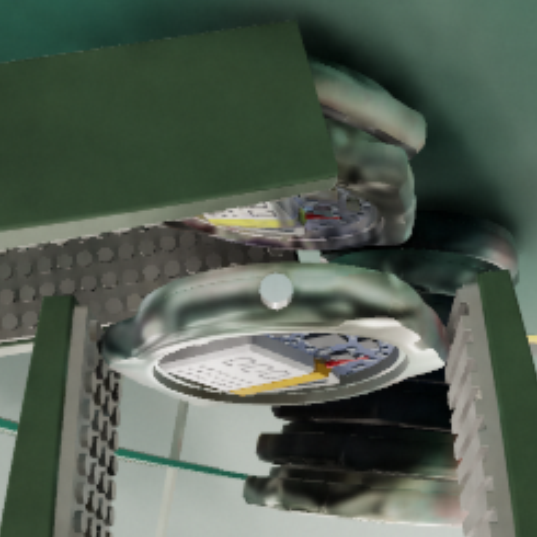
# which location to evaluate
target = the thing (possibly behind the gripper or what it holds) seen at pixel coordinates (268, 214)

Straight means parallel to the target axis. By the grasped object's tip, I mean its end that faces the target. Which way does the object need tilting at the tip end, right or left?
Right
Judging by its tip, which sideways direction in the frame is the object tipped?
Left
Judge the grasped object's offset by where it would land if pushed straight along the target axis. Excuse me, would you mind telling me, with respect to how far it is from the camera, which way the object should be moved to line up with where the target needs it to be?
Farther from the camera
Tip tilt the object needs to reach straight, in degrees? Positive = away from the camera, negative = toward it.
-9°
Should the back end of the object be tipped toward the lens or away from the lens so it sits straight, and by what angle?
Away from the lens, 9°
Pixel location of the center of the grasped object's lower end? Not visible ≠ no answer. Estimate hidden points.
x=278, y=314
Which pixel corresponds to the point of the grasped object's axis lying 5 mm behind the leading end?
x=279, y=345
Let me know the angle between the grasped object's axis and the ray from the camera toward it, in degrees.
70°
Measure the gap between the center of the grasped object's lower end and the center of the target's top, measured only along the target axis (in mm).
17.3 mm
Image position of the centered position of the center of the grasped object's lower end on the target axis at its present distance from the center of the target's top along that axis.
x=253, y=316
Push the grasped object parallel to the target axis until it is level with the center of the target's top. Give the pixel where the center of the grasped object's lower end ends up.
x=293, y=208
